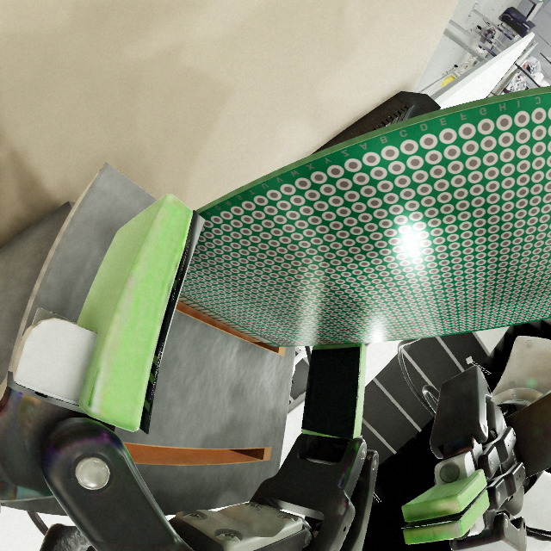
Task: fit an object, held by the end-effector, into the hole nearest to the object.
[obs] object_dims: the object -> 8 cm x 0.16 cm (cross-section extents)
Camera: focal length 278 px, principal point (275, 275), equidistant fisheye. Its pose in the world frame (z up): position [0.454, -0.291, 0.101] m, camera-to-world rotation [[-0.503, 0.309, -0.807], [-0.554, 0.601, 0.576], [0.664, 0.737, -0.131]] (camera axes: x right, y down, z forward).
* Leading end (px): (208, 313)
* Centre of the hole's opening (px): (217, 319)
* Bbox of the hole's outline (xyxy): [118, 262, 280, 353]
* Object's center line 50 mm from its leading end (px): (333, 298)
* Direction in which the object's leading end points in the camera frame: [-0.79, 0.17, 0.59]
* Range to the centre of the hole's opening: 10.9 cm
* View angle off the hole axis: 43 degrees
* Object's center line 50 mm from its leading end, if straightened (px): (335, 298)
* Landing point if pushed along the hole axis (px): (205, 314)
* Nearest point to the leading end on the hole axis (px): (220, 319)

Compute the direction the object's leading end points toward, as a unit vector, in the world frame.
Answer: [-0.03, 0.88, -0.48]

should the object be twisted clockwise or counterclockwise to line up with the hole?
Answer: counterclockwise

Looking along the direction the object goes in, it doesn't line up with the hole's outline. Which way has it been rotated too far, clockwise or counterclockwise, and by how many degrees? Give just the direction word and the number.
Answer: clockwise 2

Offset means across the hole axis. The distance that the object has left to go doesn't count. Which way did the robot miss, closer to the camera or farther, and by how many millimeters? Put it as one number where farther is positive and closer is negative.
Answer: -6 mm

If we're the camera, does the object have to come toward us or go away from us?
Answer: away from us

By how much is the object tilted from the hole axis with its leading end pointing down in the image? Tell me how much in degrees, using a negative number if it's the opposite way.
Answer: 0

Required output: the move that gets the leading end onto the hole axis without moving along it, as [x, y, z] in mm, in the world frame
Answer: [-4.7, 2.2, 3.9]

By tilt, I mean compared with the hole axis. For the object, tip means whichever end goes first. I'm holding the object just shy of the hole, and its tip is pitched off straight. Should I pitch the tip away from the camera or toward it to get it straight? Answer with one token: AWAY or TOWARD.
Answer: TOWARD

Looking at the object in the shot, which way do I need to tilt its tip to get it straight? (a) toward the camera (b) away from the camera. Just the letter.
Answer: a
